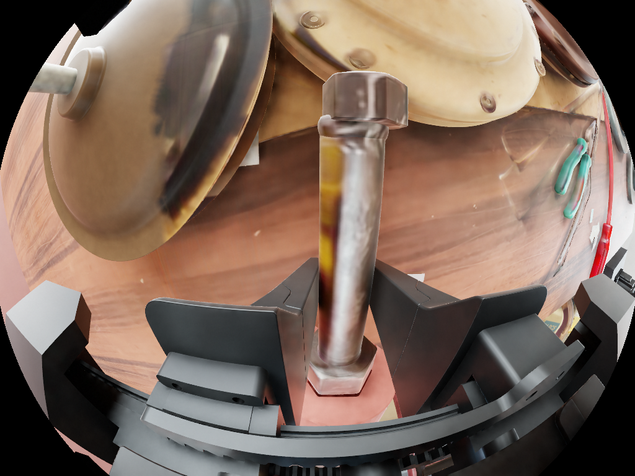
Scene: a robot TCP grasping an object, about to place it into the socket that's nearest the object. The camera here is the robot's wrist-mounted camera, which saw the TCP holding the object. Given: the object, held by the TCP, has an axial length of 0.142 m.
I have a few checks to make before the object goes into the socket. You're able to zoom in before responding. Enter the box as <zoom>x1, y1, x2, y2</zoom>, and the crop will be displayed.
<zoom>180, 106, 550, 476</zoom>
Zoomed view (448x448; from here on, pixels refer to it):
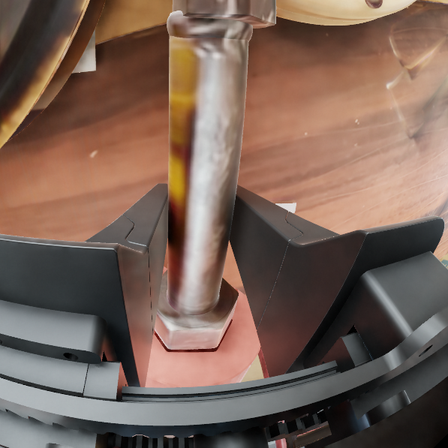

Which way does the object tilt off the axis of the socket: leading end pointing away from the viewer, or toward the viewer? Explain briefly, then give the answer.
If it were straight, the object would be seen about 39° from end-on
It's seen about 35° from end-on
Its tail end leans 39 - 35 = 4° toward the viewer, so its leading end points away from the viewer
=> away
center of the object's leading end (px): [190, 318]
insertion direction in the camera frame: [-0.07, 0.95, 0.31]
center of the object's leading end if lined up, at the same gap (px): [190, 318]
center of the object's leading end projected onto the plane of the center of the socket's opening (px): [189, 321]
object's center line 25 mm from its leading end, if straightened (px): [197, 284]
